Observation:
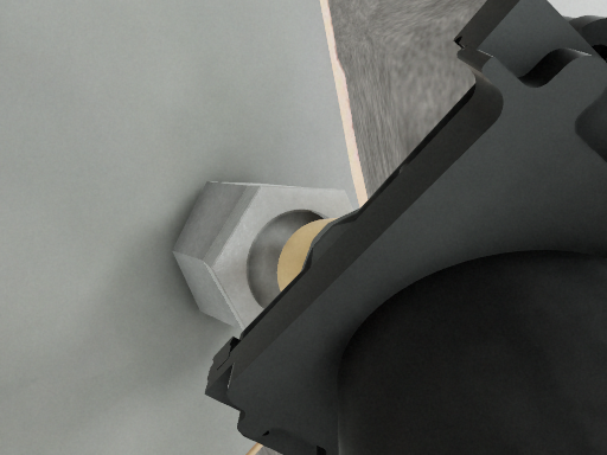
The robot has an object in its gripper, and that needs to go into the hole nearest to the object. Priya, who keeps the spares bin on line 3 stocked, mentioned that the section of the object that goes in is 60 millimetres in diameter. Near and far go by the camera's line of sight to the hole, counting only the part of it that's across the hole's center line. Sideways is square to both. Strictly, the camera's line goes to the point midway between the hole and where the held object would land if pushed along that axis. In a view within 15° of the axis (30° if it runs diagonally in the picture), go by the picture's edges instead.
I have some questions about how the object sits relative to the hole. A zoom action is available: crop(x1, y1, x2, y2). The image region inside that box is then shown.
crop(210, 200, 450, 440)
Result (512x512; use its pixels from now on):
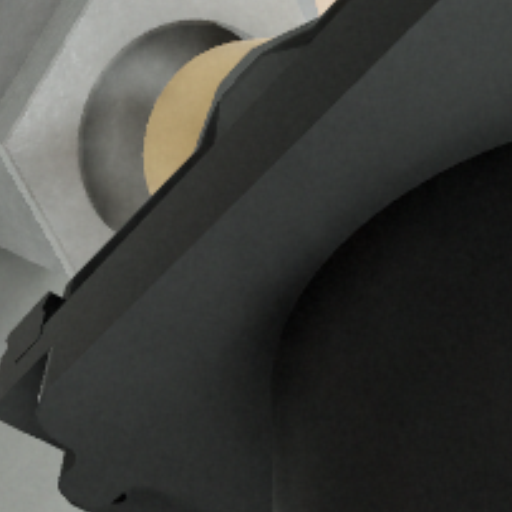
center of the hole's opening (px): [194, 139]
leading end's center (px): [242, 146]
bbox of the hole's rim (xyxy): [77, 19, 299, 258]
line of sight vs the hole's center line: 24.8°
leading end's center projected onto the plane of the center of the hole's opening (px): [233, 143]

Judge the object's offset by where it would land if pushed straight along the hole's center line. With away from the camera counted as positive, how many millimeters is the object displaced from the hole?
11.2 mm
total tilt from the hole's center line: 0.7°
